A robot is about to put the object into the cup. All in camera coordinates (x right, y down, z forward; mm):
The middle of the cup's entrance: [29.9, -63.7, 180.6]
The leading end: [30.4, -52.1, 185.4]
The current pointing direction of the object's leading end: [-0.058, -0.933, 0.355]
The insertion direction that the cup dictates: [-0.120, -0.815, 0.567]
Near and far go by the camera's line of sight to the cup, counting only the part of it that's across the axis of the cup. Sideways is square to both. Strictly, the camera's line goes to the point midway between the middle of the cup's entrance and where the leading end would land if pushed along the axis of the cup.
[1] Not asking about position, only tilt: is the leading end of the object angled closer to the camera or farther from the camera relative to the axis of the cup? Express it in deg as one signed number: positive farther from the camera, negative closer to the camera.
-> -12
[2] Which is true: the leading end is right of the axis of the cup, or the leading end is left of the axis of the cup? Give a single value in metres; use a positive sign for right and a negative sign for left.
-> -0.0044
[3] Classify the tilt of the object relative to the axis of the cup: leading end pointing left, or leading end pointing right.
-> Right
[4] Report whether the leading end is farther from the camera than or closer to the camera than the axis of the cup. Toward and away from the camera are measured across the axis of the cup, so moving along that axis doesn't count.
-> Farther
